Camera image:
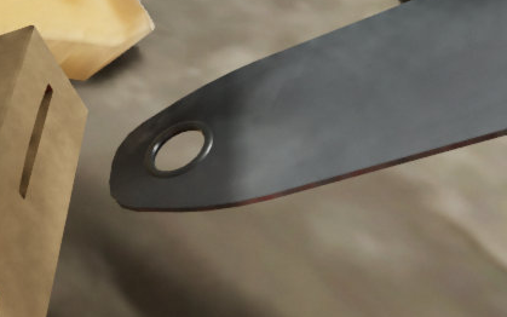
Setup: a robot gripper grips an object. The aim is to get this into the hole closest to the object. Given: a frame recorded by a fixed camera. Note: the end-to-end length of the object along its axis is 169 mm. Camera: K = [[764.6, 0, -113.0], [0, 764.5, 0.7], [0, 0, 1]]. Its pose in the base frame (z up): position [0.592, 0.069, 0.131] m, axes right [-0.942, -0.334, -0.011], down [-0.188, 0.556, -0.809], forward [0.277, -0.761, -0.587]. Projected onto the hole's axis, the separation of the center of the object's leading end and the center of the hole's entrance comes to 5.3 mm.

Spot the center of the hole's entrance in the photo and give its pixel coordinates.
[36, 135]

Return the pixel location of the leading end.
[111, 174]

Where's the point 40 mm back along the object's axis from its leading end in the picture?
[406, 74]

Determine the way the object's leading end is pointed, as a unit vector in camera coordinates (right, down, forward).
[-0.68, 0.42, 0.59]

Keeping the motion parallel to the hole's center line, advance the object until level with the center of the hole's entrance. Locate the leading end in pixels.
[79, 180]

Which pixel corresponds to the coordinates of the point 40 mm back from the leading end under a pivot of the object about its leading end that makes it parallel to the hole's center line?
[427, 113]

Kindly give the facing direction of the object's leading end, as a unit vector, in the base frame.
[0.73, 0.01, -0.68]

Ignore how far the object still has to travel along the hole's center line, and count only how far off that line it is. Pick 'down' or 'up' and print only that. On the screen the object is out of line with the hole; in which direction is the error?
down

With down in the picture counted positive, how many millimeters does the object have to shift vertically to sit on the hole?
-8 mm

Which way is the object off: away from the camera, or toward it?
away

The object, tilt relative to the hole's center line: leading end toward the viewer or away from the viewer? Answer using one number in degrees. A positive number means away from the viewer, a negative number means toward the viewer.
5.0

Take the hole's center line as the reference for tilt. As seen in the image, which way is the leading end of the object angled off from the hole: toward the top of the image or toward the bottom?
bottom

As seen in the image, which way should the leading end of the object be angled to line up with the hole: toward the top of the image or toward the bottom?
top

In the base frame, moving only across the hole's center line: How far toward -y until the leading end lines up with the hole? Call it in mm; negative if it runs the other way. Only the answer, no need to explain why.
-3

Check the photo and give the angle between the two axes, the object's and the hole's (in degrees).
8.6 deg
